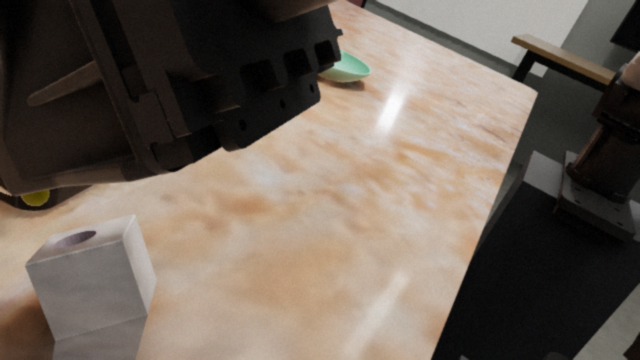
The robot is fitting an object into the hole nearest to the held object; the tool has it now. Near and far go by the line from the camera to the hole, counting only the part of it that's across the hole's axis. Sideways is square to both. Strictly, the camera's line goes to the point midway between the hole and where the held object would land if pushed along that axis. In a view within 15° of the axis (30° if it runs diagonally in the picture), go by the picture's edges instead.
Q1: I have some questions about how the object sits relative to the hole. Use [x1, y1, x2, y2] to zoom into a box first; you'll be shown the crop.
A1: [0, 160, 140, 300]
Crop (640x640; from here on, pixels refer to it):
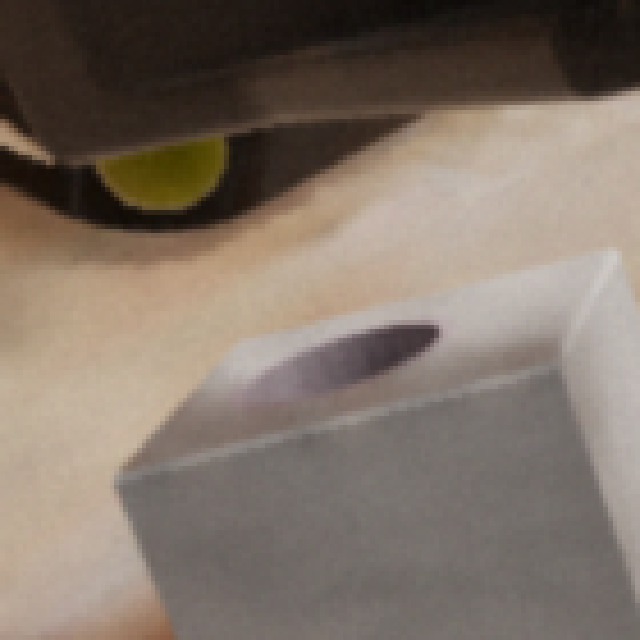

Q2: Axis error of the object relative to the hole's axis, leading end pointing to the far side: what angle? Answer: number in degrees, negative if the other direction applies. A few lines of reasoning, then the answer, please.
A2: If it were straight, the object would be seen about 80° from end-on
It's seen about 79° from end-on
Its tail end leans 80 - 79 = 1° to the near side, so its leading end points to the far side
So: 1

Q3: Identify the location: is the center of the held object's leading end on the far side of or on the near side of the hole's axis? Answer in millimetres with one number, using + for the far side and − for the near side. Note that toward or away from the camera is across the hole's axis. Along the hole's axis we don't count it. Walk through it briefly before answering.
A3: Leading end at (183, 206), hole at (343, 361)
Gap along the axis ≈ 13.2 mm
Pushed straight in, it lands at (248, 376)
Its miss has a component of 16.7 px to the far side
Scale that way ≈ 3.54 px/mm
Offset = 16.7 / 3.54 = 4.7 mm
So: 4.7

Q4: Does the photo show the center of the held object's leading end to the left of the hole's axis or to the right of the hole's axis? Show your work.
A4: Leading end at (183, 206), hole at (343, 361)
Gap along the axis ≈ 13.2 mm
Pushed straight in, it lands at (248, 376)
Its miss has a component of 94.0 px left
Scale that way ≈ 15.87 px/mm
Offset = 94.0 / 15.87 = 5.9 mm
So: Left

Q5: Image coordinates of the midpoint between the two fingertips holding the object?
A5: (80, 54)

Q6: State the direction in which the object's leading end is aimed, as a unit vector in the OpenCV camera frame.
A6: [0.21, 0.93, 0.29]
